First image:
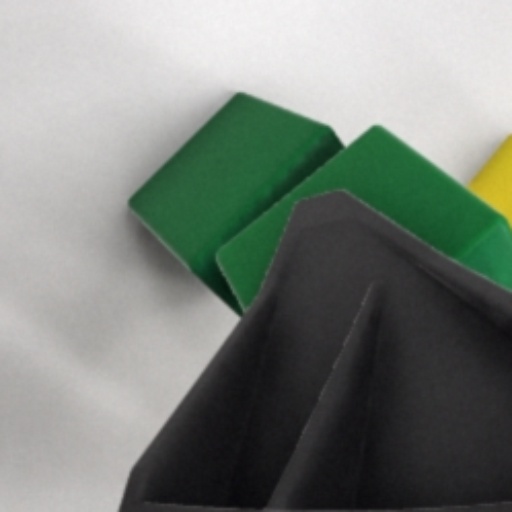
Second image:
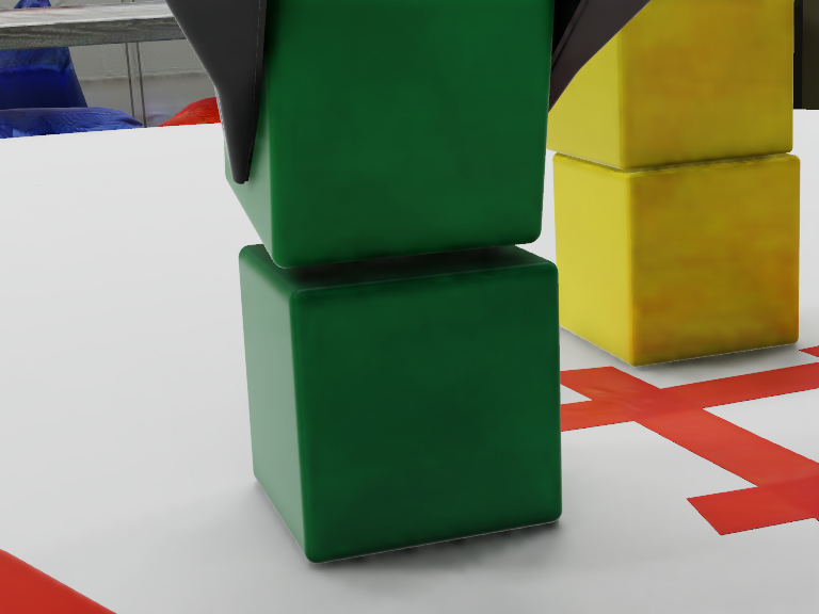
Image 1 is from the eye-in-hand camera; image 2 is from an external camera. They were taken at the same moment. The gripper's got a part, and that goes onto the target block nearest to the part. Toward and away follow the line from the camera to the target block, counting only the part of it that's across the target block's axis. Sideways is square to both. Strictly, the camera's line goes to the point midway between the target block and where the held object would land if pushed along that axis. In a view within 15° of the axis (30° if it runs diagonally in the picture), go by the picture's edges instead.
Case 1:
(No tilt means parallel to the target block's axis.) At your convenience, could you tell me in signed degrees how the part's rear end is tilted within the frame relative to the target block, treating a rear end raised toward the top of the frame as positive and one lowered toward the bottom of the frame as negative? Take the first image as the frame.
-11°
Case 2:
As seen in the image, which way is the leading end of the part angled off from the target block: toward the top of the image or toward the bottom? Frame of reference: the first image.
top
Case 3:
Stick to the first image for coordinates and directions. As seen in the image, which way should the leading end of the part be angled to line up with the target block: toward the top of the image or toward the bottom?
bottom
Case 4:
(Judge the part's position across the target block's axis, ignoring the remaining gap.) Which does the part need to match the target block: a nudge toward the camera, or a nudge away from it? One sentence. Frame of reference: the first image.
It needs a nudge toward the camera.
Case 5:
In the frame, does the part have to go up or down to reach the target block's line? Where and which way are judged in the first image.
It has to go down in the frame.
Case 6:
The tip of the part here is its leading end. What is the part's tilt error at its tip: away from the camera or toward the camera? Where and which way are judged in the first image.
The tip is off by 2° away from the camera.
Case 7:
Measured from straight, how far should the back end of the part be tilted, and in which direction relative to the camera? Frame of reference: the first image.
2°, away from the camera
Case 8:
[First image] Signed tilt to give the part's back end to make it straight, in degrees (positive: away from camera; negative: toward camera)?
+2°
